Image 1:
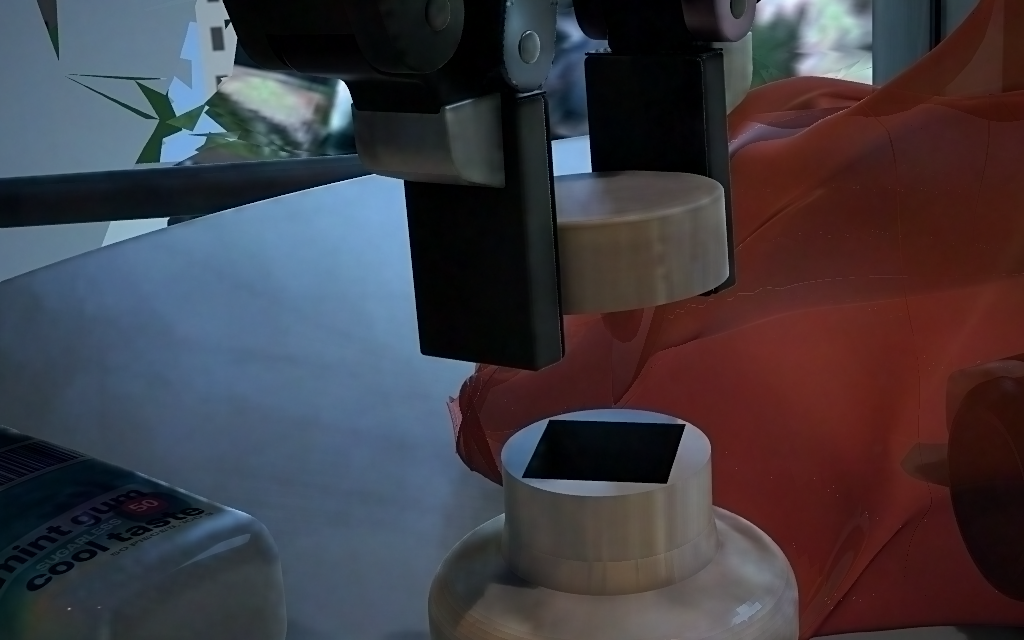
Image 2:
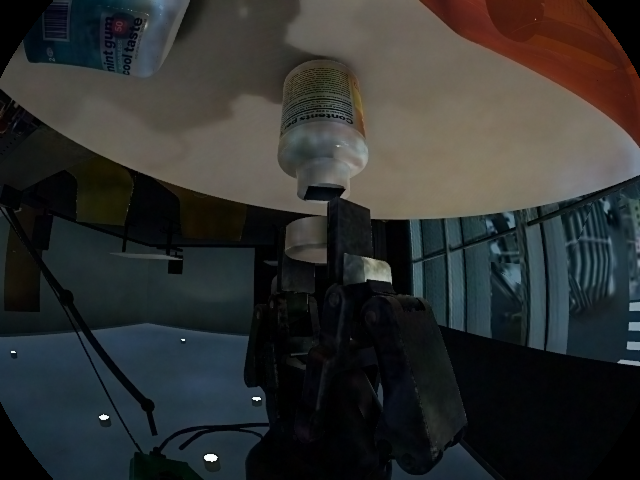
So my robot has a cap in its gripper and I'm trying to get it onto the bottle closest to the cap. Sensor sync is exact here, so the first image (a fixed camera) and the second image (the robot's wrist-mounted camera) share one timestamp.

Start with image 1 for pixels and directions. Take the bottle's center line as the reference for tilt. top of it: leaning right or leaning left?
left
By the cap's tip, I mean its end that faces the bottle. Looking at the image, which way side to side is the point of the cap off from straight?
Right
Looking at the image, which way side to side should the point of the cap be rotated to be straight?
Left
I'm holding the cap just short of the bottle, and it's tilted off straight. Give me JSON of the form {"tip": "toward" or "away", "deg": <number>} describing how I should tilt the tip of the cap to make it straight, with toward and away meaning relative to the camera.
{"tip": "away", "deg": 6}
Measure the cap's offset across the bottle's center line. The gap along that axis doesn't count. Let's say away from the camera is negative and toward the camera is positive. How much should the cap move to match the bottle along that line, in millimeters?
+7.3 mm
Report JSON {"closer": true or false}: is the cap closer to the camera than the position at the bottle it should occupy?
{"closer": false}
